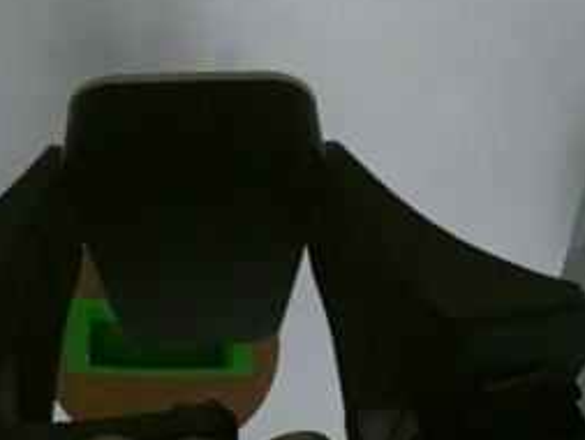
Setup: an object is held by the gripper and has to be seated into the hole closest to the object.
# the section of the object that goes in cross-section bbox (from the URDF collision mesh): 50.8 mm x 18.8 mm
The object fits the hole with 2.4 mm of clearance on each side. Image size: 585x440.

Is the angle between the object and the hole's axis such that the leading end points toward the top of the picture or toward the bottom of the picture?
Down
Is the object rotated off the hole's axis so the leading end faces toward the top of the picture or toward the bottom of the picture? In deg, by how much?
Down, 5 degrees
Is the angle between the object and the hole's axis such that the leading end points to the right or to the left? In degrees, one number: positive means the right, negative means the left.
+8
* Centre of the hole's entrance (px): [160, 338]
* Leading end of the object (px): [200, 321]
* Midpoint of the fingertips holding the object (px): [193, 176]
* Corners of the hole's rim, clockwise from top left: [87, 306], [232, 309], [235, 367], [84, 365]
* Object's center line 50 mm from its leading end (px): [197, 257]
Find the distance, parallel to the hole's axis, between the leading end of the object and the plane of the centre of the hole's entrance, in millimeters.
Unclear when looking along the axis: roughly 10 to 34 mm. A look from the side would help.
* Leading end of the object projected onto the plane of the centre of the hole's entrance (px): [191, 339]
